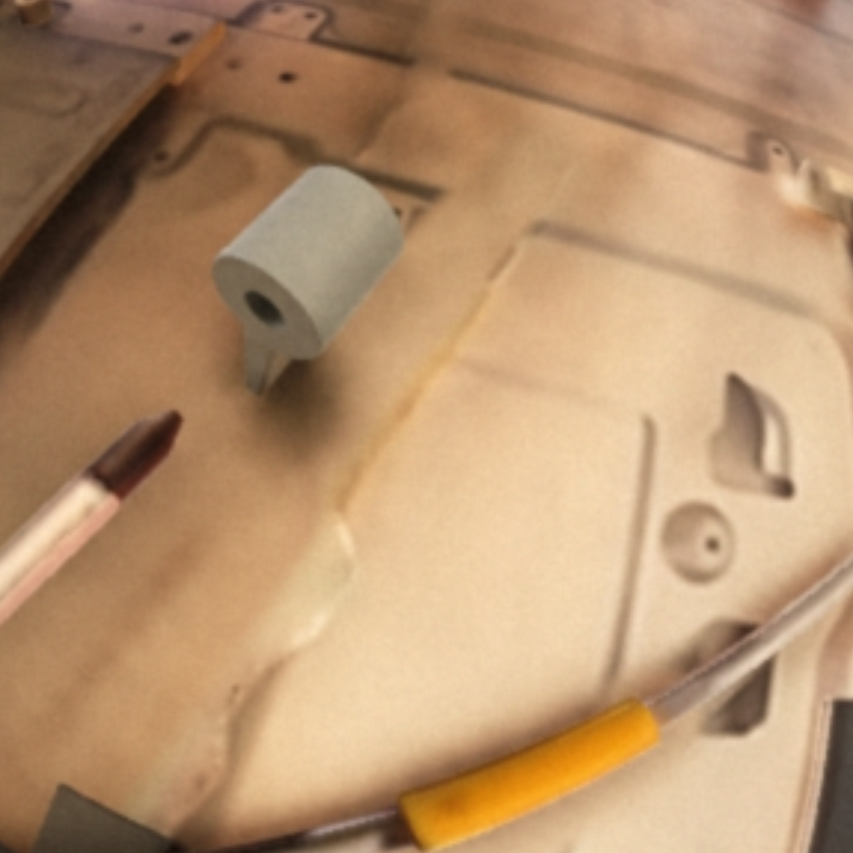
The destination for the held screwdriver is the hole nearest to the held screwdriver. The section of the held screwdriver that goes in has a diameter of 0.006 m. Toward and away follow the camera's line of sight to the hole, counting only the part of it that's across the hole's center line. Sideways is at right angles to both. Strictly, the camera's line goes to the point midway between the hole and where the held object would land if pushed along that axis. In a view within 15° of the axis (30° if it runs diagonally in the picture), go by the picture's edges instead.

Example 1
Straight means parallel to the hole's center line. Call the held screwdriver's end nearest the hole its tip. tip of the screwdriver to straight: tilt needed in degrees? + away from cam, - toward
-9.3°

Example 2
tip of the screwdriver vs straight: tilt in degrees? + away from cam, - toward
+9.3°

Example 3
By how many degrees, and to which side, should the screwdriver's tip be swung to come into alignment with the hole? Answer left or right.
4.3 degrees, left

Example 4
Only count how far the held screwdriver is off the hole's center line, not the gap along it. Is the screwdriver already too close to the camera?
No

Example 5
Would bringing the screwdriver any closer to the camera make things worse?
No

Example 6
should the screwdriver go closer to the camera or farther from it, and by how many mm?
closer to the camera, 2.4 mm
